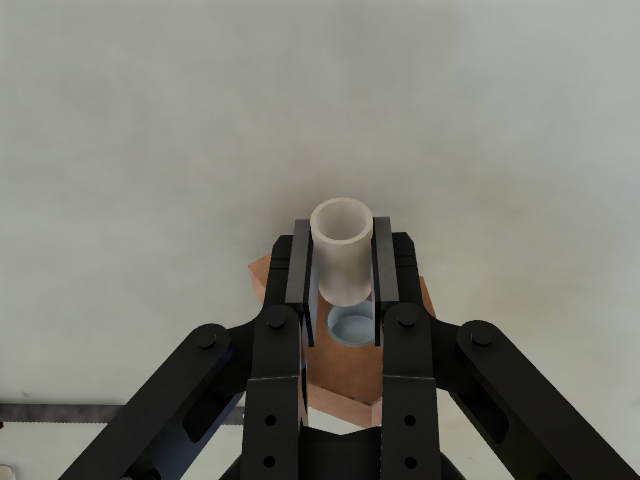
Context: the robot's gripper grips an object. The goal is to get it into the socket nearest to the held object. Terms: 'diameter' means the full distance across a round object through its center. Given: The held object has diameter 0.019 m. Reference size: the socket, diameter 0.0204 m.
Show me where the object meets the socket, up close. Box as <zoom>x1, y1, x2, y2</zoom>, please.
<zoom>240, 170, 460, 390</zoom>
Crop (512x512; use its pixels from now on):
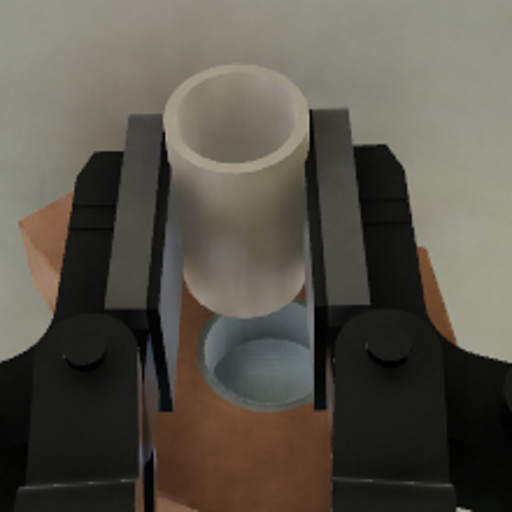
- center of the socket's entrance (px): [268, 349]
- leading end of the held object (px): [245, 264]
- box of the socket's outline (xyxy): [203, 298, 334, 405]
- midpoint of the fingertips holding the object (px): [241, 189]
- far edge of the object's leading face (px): [243, 214]
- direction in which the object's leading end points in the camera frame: [0.07, 0.64, 0.77]

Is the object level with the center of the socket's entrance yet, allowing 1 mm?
no
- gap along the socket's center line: 15 mm
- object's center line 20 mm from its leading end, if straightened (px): [240, 173]
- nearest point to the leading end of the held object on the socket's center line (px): [266, 290]
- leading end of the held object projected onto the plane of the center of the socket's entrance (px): [248, 324]

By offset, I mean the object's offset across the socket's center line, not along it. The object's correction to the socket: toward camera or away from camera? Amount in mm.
Toward camera, 5 mm.

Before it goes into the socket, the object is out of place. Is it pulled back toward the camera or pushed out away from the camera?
Pushed out

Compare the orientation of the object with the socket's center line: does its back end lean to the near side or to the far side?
near side

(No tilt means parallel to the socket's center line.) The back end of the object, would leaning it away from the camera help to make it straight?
Yes

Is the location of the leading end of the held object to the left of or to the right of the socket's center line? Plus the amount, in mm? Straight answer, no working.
left, 3 mm

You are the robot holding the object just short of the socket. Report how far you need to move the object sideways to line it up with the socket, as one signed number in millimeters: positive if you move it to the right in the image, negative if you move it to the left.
+3 mm

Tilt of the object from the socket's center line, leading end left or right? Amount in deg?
0°
